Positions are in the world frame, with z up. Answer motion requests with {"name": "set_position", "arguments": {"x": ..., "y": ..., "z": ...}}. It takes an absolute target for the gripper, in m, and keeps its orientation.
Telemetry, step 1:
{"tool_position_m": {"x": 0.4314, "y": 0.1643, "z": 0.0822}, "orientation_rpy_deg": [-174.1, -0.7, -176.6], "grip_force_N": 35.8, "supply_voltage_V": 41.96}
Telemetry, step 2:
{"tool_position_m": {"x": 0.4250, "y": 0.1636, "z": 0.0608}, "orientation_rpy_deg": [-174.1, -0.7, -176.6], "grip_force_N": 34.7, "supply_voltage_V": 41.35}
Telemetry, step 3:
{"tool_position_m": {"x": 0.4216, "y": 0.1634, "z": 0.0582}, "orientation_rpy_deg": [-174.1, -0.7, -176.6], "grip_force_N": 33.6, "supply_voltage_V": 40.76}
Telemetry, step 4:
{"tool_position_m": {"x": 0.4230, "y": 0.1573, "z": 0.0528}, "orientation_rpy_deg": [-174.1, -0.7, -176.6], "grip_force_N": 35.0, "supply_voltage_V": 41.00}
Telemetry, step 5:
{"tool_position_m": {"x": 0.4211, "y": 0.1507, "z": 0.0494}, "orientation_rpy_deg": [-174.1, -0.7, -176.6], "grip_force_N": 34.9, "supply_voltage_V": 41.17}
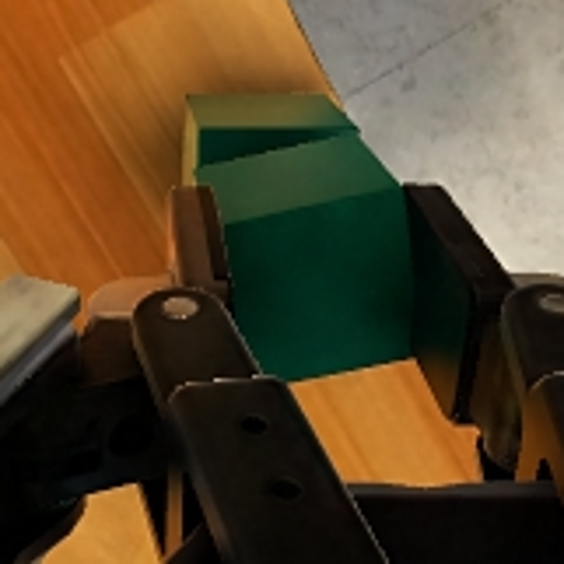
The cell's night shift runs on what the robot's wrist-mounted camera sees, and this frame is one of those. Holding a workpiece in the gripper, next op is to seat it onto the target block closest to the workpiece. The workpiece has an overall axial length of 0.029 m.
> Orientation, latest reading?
[-174.1, -0.7, -176.6]
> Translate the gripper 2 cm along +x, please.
{"name": "set_position", "arguments": {"x": 0.4411, "y": 0.1507, "z": 0.0494}}
